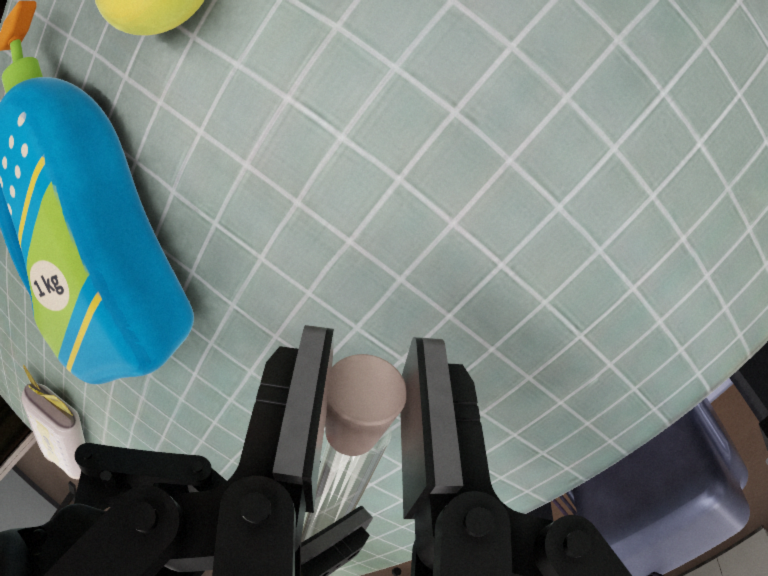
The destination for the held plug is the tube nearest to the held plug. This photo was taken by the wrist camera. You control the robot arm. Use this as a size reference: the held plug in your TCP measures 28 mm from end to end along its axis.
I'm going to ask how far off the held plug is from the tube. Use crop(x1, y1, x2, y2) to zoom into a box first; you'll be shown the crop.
crop(250, 330, 430, 510)
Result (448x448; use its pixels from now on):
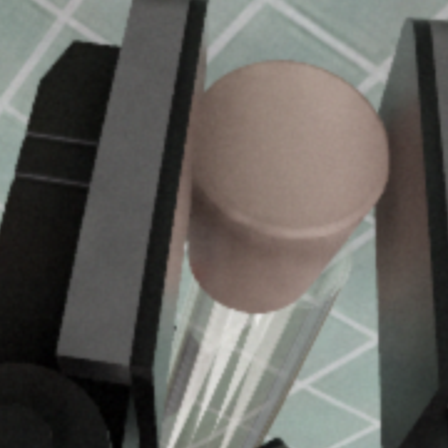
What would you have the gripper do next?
Swing the held plug's tail end 14.5° away from the camera, pivoting on its leading end. Shift the held plug 2.7 mm right and 7.4 mm away from the camera. Then push it straight in.
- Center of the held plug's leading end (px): [252, 255]
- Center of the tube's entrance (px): [281, 242]
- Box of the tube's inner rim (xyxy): [215, 192, 345, 296]
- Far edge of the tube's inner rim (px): [297, 197]
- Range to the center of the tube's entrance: 12.5 cm
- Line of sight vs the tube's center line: 40.1°
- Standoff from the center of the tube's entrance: 4.8 mm
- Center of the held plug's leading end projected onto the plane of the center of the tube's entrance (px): [244, 277]
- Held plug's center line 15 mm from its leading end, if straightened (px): [282, 173]
